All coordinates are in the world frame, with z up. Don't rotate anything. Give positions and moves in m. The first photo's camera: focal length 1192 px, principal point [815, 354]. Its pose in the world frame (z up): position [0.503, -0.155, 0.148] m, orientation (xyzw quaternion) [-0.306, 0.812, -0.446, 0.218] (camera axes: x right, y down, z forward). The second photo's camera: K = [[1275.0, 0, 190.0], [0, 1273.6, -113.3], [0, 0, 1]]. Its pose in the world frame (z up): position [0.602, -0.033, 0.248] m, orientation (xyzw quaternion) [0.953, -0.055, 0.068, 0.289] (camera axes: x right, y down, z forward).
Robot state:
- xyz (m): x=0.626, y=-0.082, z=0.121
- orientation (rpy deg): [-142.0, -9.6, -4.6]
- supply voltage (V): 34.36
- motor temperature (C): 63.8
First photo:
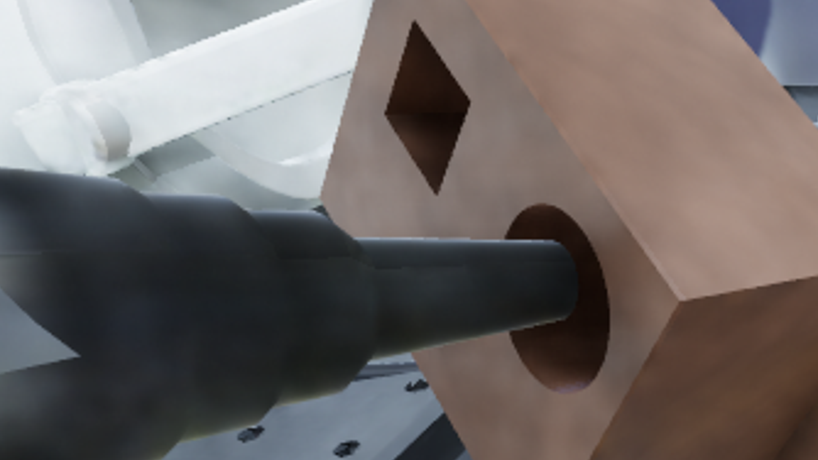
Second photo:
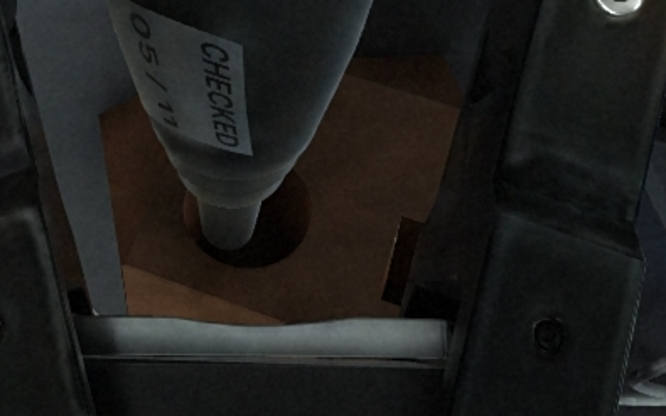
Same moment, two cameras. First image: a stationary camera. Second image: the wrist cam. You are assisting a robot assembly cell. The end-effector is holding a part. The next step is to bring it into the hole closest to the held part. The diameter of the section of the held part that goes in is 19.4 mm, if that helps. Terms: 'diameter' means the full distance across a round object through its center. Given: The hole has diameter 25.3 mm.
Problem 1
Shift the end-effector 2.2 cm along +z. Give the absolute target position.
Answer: x=0.626, y=-0.082, z=0.143
